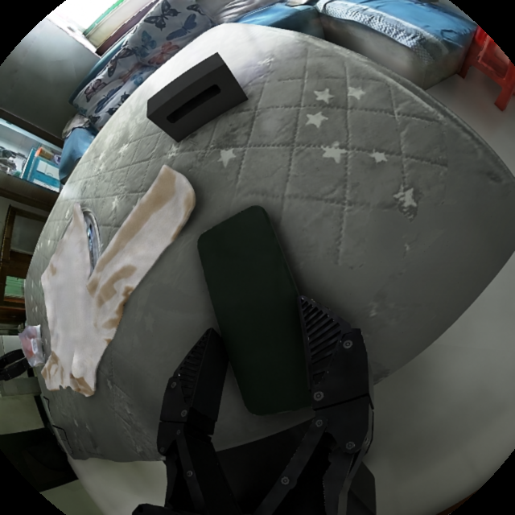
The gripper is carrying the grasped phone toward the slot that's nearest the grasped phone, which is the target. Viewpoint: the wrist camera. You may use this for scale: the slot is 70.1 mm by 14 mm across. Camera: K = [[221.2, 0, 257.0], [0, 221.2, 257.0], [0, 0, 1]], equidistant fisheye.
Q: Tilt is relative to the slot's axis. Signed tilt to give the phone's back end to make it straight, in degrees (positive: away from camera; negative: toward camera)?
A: +2°
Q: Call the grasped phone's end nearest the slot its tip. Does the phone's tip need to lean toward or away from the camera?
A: It needs to lean toward the camera.
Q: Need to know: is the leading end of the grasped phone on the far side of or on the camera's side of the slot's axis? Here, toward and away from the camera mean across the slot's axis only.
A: far side
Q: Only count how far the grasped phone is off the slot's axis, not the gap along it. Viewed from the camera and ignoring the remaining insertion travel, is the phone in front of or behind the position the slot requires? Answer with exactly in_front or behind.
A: behind
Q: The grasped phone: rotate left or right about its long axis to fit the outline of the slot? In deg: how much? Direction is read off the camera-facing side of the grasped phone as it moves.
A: 0°
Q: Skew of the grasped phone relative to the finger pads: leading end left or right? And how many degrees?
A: 0°
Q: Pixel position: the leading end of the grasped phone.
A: (227, 220)
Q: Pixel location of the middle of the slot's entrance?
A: (192, 104)
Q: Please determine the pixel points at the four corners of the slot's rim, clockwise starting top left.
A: (165, 117), (216, 83), (222, 91), (172, 124)
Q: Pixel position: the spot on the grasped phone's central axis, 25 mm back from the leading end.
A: (235, 246)
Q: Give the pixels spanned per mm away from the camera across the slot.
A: 0.7
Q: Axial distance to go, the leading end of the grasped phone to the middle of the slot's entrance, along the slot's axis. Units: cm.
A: 14.81 cm
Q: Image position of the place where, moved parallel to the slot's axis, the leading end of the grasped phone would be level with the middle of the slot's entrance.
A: (198, 120)
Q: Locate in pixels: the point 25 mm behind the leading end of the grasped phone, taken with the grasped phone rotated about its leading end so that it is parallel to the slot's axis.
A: (235, 247)
